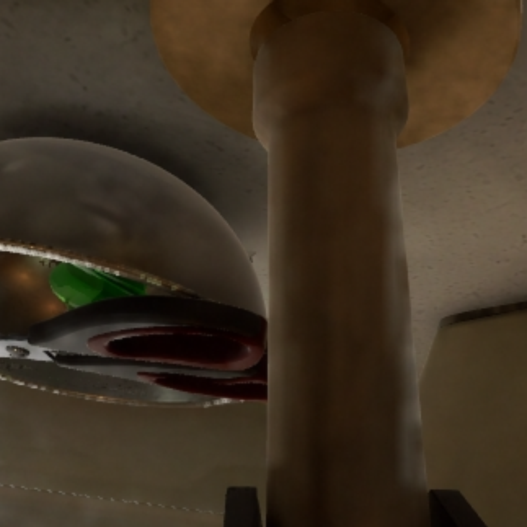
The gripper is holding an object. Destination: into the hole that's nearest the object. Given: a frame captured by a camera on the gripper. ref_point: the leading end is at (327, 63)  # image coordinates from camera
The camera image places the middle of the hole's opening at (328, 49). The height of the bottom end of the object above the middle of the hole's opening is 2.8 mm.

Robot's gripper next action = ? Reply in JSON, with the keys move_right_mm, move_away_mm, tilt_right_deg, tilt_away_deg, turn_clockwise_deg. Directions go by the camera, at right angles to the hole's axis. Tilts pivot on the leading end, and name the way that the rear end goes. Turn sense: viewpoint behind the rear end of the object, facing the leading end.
{"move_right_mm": -0.3, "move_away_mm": -2.1, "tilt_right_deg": -8, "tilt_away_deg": 1, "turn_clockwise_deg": 0}
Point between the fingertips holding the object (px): (339, 526)
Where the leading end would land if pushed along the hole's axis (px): (328, 55)
